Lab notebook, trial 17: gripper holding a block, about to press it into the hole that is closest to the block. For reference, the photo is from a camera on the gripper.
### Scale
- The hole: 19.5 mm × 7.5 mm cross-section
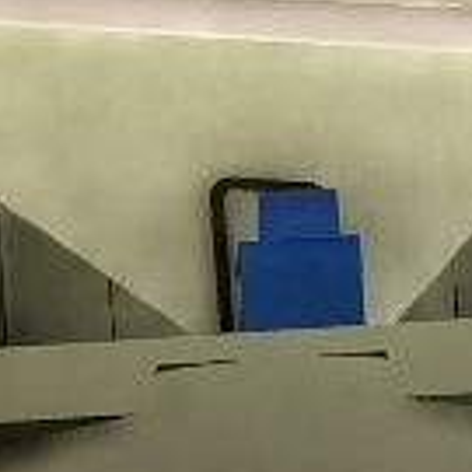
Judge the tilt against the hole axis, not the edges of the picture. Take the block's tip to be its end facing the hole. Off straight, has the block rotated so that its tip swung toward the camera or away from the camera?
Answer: Away from the camera
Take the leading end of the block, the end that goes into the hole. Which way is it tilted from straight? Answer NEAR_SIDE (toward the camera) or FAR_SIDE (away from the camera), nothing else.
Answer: FAR_SIDE
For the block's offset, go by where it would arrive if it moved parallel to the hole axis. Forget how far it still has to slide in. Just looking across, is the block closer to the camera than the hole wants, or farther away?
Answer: closer
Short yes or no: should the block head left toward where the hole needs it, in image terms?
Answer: Yes
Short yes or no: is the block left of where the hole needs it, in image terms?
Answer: No
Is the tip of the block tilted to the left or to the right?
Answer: The tip is tilted to the left.
